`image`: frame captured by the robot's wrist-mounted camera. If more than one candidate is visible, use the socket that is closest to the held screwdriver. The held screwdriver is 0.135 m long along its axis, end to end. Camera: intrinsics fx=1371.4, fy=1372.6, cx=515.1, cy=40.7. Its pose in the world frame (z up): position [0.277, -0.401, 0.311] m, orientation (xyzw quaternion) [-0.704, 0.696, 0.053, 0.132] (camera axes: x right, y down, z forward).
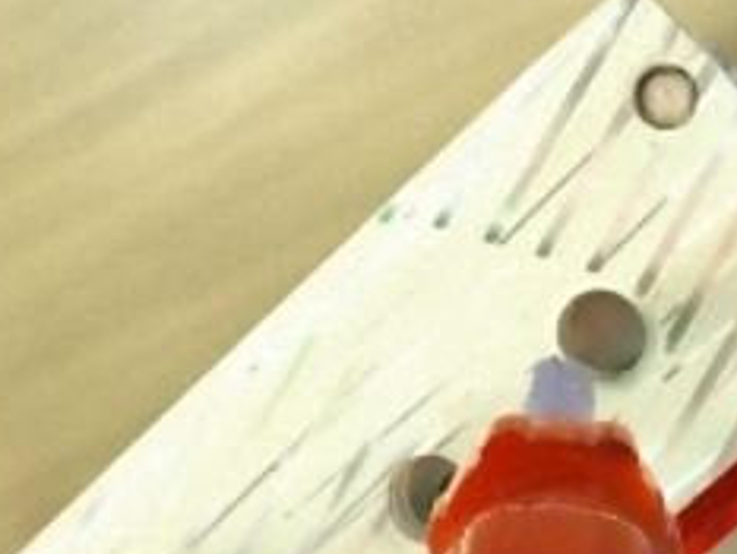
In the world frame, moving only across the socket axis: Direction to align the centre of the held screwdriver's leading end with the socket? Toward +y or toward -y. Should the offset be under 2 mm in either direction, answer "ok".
ok
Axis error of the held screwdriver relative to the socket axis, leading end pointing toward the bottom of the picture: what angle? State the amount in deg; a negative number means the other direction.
-9.6
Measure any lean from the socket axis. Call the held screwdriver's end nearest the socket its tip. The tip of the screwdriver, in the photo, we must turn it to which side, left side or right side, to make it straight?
right
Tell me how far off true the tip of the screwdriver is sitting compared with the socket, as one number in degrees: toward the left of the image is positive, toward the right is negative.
12.5°
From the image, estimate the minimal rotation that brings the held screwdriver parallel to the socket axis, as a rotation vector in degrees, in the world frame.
[-13, 9, 0]
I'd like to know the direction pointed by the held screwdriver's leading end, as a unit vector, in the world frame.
[0.16, 0.22, -0.96]
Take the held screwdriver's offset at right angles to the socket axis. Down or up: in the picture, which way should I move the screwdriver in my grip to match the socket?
up
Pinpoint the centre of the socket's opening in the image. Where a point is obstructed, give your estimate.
[599, 334]
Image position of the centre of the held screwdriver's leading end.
[559, 370]
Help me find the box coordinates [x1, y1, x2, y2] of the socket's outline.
[556, 289, 644, 379]
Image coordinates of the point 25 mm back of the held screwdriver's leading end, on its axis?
[558, 427]
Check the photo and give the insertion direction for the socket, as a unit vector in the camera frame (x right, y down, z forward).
[0.26, 0.11, 0.96]
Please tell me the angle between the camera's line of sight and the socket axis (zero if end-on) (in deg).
12.7°
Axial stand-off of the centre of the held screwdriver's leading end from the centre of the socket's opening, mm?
Can't tell exactly from nearly end-on: roughly 24 to 48 mm. A side view would help.
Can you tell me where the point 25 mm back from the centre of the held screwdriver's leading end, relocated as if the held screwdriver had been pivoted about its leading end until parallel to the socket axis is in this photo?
[515, 393]
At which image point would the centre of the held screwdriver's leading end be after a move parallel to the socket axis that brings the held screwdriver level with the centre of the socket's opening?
[597, 350]
